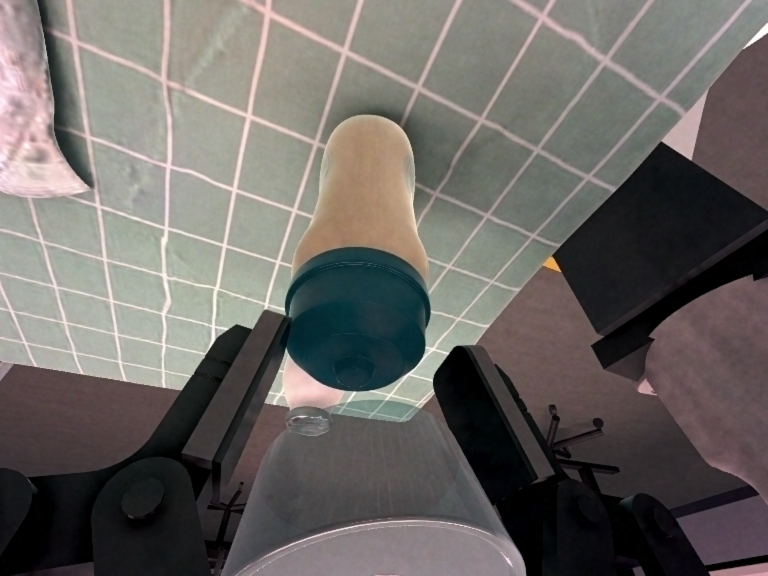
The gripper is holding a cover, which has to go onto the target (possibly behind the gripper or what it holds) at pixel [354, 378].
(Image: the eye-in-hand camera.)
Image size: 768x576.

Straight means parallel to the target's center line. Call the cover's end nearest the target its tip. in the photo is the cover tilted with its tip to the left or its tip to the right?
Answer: left

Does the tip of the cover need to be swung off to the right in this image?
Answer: Yes.

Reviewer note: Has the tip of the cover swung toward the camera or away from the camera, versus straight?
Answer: The tip has swung 18.7° away from the camera.

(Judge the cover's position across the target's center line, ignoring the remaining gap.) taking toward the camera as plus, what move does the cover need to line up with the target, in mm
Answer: +2.3 mm

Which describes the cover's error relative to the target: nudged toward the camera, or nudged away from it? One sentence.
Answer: It's nudged away from the camera.

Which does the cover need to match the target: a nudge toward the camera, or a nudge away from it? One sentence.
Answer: It needs a nudge toward the camera.

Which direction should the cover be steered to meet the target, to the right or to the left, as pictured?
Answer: It should be steered to the left.

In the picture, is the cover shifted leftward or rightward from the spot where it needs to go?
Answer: It's shifted rightward.

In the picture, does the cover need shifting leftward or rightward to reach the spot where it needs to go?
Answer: It needs shifting leftward.
